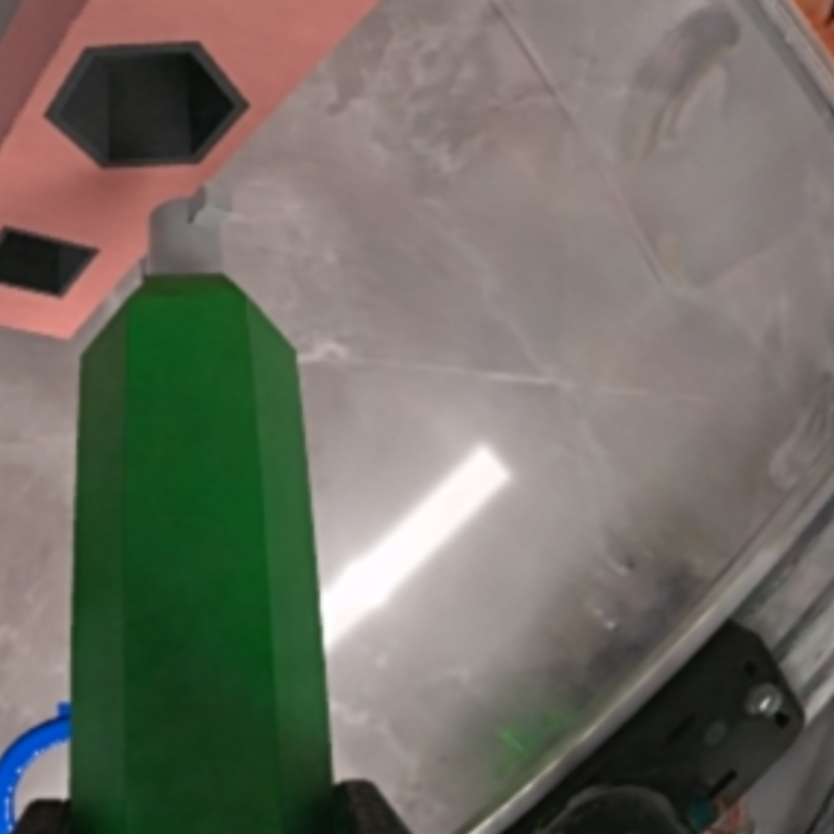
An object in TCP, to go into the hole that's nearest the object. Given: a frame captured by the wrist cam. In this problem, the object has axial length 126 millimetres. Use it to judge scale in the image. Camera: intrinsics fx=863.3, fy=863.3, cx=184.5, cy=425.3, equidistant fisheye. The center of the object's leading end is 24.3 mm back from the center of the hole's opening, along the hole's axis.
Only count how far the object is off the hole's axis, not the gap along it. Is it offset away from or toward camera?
Away

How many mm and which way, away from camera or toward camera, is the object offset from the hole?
2.0 mm away from the camera.

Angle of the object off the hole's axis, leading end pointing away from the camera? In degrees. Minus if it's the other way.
+6

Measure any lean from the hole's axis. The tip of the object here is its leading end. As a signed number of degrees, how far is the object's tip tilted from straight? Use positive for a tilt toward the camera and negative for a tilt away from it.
-6°

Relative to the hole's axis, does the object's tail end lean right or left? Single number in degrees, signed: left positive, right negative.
+1

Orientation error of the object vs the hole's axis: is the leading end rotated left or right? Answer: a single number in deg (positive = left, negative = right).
-1

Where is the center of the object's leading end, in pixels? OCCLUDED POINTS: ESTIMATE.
[184, 221]

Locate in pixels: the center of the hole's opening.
[146, 109]

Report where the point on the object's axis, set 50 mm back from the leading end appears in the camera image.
[192, 499]

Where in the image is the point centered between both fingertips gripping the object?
[202, 829]

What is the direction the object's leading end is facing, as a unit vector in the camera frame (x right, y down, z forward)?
[-0.02, -0.88, 0.48]

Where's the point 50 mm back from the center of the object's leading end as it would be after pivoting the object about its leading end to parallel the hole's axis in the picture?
[200, 512]

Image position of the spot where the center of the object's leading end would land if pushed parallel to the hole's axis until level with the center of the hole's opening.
[178, 115]
